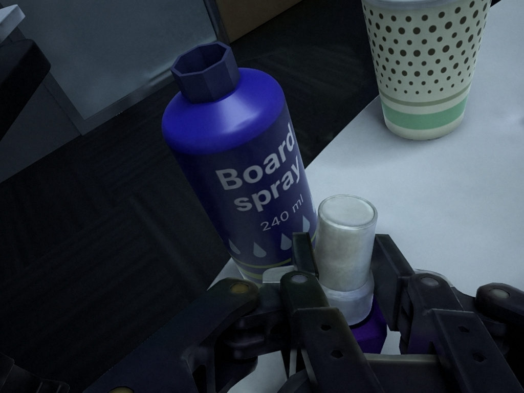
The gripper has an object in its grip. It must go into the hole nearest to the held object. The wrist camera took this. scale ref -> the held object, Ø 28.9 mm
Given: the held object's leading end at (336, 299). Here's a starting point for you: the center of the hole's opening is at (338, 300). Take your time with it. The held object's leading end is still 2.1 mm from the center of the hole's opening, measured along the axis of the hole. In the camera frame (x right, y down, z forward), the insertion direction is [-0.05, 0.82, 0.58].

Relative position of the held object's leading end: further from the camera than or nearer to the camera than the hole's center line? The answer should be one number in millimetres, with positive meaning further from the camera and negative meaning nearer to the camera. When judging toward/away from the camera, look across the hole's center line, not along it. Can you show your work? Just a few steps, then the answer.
Leading end at (336, 299), hole at (338, 300)
Gap along the axis ≈ 2.1 mm
Pushed straight in, it lands at (335, 302)
Its miss has a component of 2.7 px nearer to the camera
Scale that way ≈ 1.75 px/mm
Offset = 2.7 / 1.75 = 1.5 mm
Final answer: -1.5
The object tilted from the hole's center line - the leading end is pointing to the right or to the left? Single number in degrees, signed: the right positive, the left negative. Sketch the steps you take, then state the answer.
Leading end at (336, 299)
30 mm back along its center line: (343, 245)
If it were straight, that would be at (348, 246)
The difference has a component of 5.3 px to the left
At about 2.67 px/mm, that's 5.3 / 2.67 = 2.0 mm
Its rear end leans asin(2.0 / 30) = 4° that way, so its leading end points to the right
Final answer: 4
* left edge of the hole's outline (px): (303, 290)
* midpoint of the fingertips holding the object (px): (337, 253)
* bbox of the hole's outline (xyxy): [303, 274, 373, 329]
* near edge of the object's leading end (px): (330, 325)
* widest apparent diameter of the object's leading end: 70 px
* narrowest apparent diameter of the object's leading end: 50 px
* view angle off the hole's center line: 42°
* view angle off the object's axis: 43°
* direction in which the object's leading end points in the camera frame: [0.01, 0.83, 0.56]
